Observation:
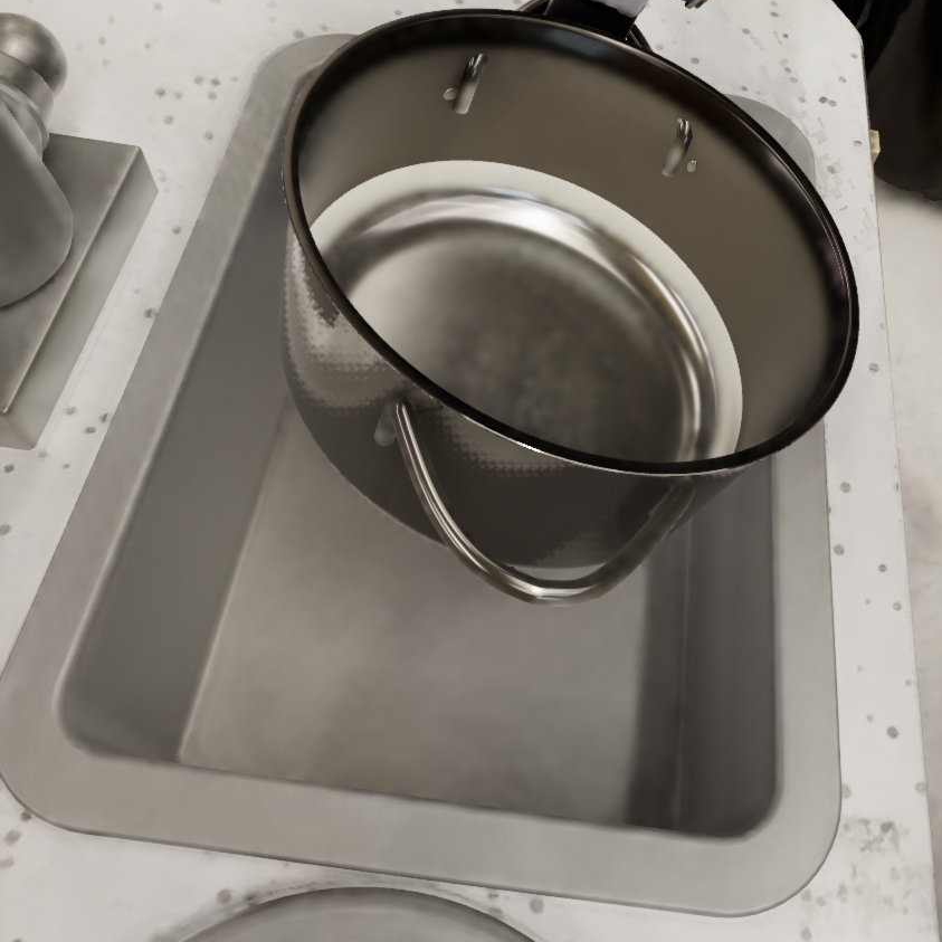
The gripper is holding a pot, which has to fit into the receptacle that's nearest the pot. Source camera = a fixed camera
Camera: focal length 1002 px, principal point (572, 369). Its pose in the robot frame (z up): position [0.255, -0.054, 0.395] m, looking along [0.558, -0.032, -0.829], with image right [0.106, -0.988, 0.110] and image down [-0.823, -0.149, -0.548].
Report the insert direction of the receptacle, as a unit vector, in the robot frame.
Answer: [0.00, 0.00, -1.00]

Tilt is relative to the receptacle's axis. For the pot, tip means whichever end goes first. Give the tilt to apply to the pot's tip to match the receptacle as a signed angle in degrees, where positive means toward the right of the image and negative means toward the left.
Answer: +14°

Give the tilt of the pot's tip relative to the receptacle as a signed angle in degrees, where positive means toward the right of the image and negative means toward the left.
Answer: -14°

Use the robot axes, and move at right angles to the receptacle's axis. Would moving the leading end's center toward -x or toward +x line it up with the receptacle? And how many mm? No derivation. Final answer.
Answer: +x, 10.0 mm

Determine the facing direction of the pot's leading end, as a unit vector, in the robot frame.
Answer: [-0.08, 0.23, -0.97]

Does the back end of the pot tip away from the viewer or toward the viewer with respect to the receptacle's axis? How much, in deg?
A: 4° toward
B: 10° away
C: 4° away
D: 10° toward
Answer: C

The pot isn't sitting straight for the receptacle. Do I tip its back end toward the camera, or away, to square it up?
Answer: Toward

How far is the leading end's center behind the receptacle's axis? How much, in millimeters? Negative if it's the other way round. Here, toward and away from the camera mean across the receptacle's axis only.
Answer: -10.4

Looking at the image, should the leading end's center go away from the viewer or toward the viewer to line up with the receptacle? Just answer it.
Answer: Away

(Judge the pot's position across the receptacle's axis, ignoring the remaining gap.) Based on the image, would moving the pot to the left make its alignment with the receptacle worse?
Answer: No
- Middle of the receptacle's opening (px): (492, 363)
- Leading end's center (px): (510, 369)
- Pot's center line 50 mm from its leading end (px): (576, 242)
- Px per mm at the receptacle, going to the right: 3.6
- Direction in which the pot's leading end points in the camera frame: [-0.34, 0.56, 0.75]
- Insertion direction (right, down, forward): [-0.11, 0.55, 0.83]
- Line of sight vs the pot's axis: 39°
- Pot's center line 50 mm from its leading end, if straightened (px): (523, 243)
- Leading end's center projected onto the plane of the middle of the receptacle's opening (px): (507, 397)
